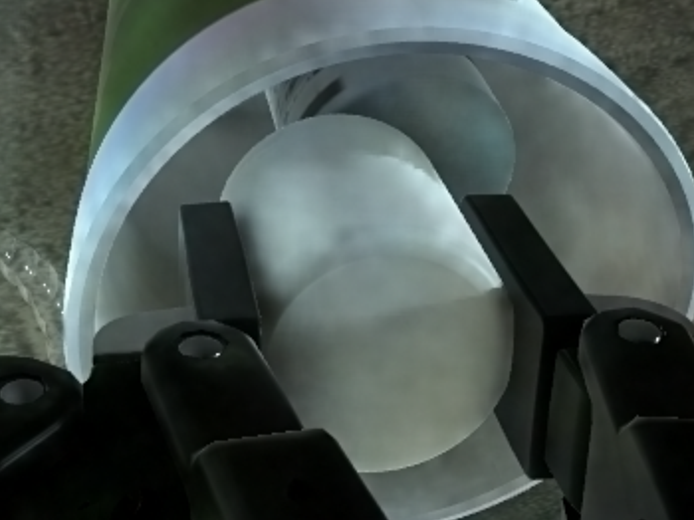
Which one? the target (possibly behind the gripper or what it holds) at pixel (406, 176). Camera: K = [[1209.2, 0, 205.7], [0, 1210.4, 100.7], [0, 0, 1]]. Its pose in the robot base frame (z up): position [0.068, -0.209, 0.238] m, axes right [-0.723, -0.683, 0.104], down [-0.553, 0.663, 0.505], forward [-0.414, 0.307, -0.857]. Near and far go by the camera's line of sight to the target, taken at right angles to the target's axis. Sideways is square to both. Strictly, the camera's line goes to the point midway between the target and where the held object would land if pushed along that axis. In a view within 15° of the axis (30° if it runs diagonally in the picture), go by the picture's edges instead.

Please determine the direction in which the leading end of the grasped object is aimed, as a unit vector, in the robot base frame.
[-0.16, 0.11, -0.98]

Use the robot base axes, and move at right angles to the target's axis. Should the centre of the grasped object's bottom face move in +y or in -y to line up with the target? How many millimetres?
-y, 11.5 mm

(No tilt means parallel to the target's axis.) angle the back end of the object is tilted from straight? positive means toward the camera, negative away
+11°

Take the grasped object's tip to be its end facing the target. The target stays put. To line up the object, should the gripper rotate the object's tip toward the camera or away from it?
Rotate the tip 11° toward the camera.

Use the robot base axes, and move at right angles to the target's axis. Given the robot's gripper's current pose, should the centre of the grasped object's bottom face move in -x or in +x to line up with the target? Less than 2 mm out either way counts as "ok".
-x

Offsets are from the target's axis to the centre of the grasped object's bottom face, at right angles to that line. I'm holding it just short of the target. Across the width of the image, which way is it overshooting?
To the left.

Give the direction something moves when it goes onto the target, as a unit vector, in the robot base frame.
[0.00, 0.00, -1.00]

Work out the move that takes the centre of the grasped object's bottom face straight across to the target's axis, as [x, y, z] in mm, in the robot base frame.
[-6.6, -11.5, 0.0]

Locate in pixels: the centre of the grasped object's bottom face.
(329, 219)

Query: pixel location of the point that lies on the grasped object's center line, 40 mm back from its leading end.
(383, 362)

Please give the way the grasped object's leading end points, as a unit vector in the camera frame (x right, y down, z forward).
[-0.06, -0.33, 0.94]

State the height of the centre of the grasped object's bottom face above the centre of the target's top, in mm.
4.8 mm

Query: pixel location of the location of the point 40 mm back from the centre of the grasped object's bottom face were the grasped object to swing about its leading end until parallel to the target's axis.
(392, 412)
